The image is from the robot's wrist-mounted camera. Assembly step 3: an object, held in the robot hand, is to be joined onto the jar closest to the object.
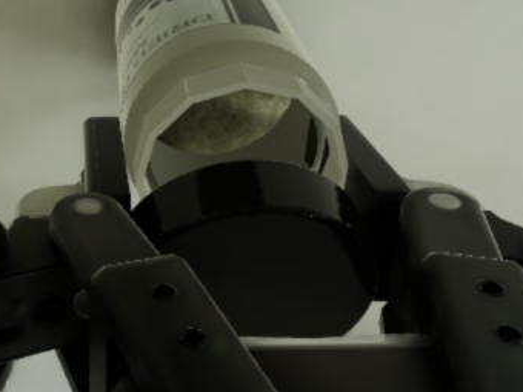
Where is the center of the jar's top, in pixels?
(241, 178)

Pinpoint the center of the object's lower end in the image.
(235, 249)

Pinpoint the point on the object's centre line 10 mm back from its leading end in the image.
(245, 293)

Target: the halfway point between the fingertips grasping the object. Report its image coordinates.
(209, 153)

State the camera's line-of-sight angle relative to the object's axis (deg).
49.4°

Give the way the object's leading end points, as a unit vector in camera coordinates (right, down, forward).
[-0.02, -0.66, 0.75]

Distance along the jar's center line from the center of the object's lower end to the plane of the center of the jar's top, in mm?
6.3 mm

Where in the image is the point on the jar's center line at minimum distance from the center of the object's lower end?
(247, 197)

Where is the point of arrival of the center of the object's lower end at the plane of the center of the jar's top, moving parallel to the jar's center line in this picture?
(230, 229)

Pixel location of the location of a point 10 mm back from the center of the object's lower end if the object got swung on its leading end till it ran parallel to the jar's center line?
(244, 283)

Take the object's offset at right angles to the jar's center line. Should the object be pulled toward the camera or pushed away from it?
pulled

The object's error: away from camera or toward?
Away from the camera.

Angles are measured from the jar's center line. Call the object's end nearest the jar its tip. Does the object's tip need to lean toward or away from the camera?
It needs to lean away from the camera.

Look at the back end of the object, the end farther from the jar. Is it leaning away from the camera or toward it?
Away

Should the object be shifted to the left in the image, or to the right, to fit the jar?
It should be shifted to the right.

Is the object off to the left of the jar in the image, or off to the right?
It's off to the left.

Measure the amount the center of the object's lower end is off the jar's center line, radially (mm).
11.3 mm
